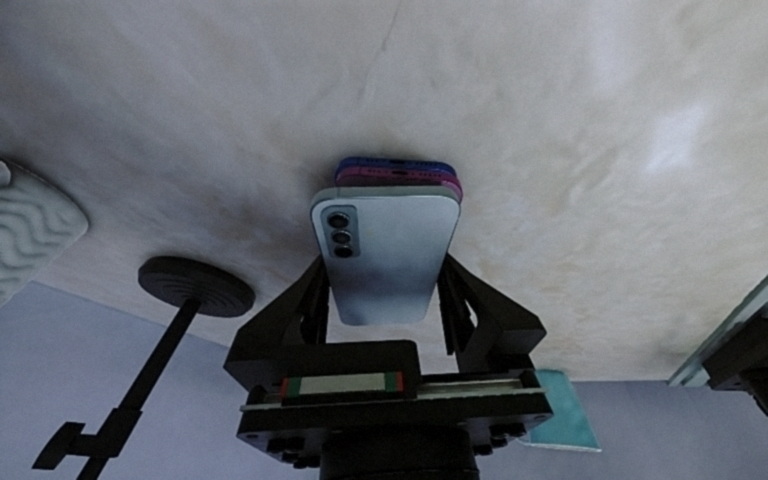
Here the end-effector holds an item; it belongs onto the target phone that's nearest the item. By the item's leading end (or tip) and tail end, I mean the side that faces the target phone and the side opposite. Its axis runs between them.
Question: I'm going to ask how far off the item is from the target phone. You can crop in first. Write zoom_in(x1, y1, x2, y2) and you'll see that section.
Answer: zoom_in(260, 130, 560, 430)
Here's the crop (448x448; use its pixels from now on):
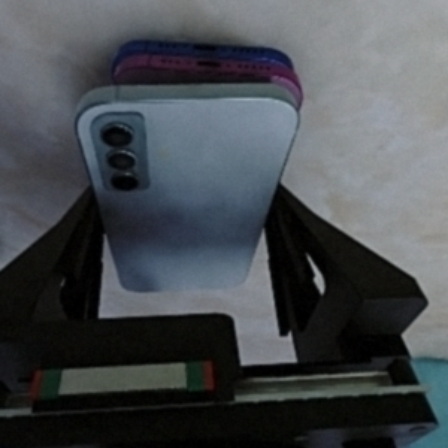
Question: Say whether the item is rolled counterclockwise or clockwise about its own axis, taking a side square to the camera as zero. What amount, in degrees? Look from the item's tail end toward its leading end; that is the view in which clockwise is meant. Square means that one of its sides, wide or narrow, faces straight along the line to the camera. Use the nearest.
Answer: clockwise, 2.6°
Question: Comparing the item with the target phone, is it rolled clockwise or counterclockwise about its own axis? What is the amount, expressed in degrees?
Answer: 0.0°
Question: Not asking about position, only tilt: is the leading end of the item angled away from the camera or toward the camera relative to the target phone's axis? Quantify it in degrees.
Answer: away, 0.8°
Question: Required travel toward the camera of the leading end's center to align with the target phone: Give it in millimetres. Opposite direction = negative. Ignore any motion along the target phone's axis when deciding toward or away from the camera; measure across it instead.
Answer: -7.8
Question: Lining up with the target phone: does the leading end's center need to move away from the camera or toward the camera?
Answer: away
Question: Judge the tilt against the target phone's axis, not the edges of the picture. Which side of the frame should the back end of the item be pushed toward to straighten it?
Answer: Left
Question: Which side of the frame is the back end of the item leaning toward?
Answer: Right
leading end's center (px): (184, 213)
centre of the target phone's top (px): (198, 192)
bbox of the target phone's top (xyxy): [105, 63, 311, 262]
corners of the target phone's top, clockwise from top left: (105, 63), (311, 77), (248, 262), (138, 252)
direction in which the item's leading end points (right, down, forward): [-0.05, -0.77, 0.64]
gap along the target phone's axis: 17.4 mm
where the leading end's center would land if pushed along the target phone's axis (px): (187, 182)
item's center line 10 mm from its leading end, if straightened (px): (182, 232)
